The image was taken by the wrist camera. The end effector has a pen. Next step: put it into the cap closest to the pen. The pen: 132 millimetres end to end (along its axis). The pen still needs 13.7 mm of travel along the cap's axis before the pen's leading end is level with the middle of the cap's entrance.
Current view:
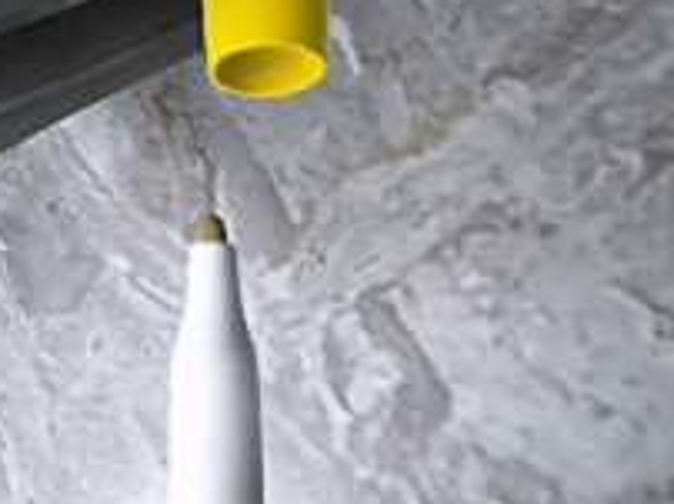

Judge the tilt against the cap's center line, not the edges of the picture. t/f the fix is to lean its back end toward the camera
true
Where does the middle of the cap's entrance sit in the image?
(267, 71)
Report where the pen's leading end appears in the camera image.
(212, 213)
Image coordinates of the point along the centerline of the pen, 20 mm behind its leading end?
(215, 438)
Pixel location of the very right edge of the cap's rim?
(320, 70)
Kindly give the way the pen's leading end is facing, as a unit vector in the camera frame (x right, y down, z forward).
[-0.01, -1.00, 0.03]
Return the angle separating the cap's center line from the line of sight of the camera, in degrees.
64 deg
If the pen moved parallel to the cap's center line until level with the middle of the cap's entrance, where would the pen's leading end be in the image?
(210, 72)
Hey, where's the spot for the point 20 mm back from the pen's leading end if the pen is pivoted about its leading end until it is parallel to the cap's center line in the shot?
(214, 437)
